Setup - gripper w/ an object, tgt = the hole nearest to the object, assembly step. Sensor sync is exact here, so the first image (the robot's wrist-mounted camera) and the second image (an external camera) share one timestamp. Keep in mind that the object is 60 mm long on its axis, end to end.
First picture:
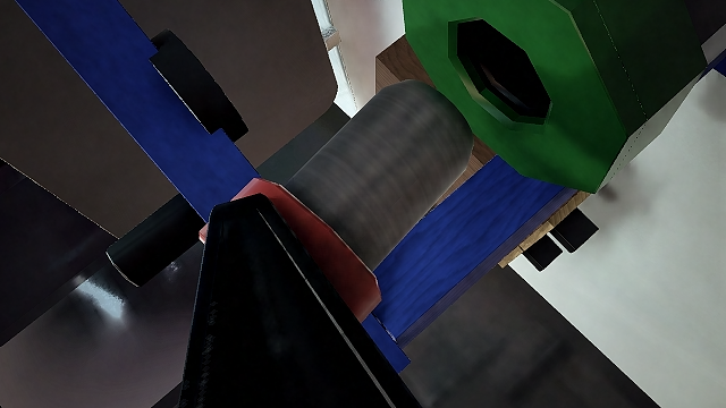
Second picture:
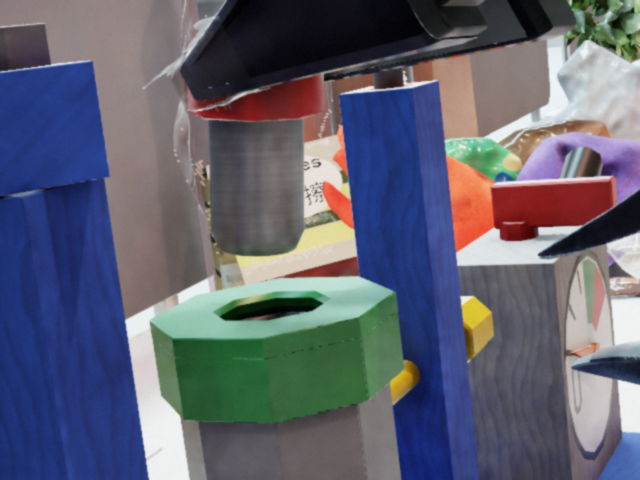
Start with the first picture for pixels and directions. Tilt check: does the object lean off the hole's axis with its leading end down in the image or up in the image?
Up
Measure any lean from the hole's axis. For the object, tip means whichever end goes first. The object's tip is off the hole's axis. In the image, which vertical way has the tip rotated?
Up
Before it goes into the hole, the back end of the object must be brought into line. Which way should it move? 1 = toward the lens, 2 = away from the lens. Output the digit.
2
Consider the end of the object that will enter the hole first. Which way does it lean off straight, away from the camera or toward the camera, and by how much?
Away from the camera, 3°
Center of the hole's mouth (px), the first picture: (496, 78)
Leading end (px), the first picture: (436, 116)
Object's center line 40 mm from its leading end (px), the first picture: (307, 250)
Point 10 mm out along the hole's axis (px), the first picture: (463, 105)
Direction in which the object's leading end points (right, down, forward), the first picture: [0.67, -0.71, 0.22]
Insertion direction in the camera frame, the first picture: [0.76, -0.63, 0.17]
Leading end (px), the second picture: (257, 247)
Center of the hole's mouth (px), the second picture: (271, 306)
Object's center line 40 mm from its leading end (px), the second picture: (255, 98)
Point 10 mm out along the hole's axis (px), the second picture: (266, 270)
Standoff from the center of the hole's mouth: 16 mm
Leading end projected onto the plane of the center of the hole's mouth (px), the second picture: (265, 306)
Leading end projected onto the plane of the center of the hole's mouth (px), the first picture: (489, 72)
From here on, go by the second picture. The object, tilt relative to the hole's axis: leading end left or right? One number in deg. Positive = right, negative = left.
-6
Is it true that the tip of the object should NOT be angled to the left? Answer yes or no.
yes
